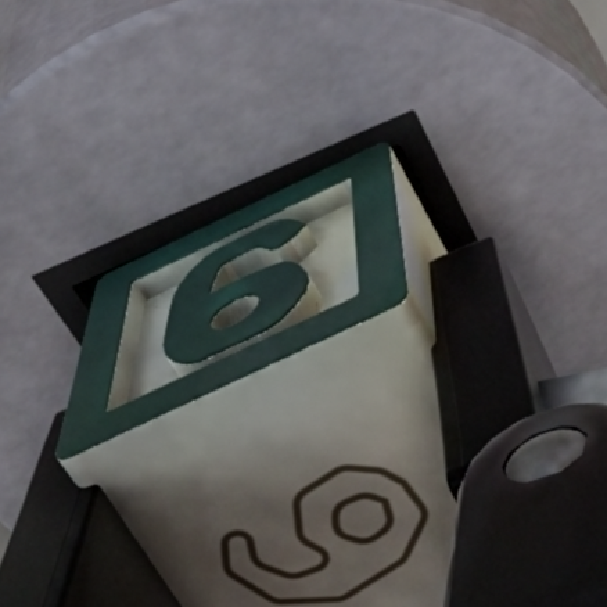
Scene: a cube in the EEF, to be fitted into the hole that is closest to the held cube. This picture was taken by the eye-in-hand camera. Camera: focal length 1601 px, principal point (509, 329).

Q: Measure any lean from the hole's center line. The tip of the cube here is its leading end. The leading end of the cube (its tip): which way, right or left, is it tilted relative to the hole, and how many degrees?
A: Right, 2.9°

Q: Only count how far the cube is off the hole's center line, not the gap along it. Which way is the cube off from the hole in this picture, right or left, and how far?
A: Right, 0.8 mm

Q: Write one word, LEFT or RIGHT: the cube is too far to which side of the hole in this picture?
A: RIGHT

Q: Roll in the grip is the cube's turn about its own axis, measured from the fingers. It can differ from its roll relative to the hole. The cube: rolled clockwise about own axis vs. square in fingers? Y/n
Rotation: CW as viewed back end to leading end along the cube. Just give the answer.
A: no

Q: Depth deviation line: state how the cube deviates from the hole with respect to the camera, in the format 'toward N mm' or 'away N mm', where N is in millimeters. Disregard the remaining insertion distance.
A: toward 3.9 mm

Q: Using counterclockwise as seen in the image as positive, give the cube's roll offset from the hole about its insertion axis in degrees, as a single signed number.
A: 2.3

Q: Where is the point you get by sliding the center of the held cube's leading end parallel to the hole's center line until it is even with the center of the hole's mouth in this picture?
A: (314, 313)

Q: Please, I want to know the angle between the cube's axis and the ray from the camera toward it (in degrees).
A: 29.5°

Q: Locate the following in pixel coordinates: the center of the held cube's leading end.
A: (318, 337)

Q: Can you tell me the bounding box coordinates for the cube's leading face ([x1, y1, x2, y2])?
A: [94, 138, 524, 513]

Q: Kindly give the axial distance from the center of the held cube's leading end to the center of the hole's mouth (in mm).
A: 3.9 mm

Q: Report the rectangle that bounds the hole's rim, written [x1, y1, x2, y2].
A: [69, 143, 527, 520]

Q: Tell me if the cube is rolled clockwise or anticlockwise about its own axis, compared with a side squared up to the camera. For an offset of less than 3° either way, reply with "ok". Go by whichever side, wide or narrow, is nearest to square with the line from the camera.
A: anticlockwise

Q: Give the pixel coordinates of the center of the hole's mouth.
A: (311, 346)

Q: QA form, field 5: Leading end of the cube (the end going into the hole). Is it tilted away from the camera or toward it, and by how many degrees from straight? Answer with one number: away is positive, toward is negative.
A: 7.0°

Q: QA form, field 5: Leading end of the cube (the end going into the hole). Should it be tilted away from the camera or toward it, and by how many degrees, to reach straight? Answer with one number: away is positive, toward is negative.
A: -7.0°
